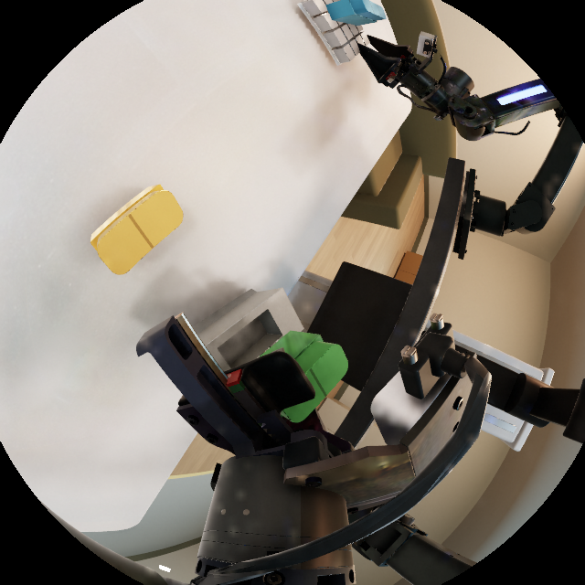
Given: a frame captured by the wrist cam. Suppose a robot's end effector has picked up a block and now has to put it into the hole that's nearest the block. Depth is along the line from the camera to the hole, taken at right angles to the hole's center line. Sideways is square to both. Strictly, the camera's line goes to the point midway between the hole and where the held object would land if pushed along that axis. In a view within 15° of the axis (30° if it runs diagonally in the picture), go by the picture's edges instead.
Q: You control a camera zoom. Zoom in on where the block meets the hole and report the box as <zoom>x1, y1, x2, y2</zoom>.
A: <zoom>180, 240, 370, 430</zoom>
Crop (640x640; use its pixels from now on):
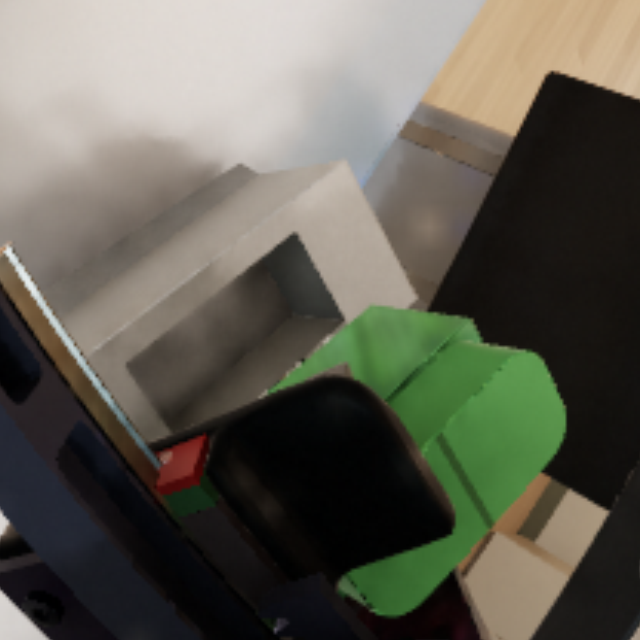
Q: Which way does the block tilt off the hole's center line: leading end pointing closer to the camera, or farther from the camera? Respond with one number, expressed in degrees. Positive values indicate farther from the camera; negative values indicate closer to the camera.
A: 3
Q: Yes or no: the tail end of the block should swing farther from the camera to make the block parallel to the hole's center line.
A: yes
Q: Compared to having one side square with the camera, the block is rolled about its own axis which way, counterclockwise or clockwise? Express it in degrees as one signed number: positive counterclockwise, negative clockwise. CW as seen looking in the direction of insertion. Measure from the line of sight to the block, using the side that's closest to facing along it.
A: -29
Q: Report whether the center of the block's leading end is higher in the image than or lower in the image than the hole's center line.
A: lower
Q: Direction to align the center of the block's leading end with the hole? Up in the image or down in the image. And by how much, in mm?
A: up, 16 mm
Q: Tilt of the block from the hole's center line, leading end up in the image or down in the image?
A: up
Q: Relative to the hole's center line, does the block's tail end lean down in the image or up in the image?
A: down
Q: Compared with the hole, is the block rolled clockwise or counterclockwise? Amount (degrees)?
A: 0 deg
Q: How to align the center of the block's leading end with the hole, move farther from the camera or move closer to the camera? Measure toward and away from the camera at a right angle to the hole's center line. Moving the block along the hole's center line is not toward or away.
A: closer
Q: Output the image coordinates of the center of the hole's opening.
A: (243, 341)
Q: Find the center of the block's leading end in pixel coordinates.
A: (315, 423)
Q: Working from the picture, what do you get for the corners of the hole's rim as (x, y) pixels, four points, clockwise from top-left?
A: (123, 364), (295, 230), (345, 320), (189, 458)
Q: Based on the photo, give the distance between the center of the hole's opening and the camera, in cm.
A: 21.1 cm
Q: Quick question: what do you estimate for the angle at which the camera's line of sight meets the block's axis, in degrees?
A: 34 deg
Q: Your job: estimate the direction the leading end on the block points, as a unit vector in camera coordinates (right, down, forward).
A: [-0.58, 0.05, 0.81]
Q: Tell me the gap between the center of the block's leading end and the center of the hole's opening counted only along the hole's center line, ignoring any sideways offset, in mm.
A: 26 mm
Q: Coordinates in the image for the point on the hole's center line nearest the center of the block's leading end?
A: (294, 351)
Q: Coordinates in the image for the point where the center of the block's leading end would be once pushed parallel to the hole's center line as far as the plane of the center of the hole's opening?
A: (263, 406)
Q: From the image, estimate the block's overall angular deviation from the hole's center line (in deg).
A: 4 deg
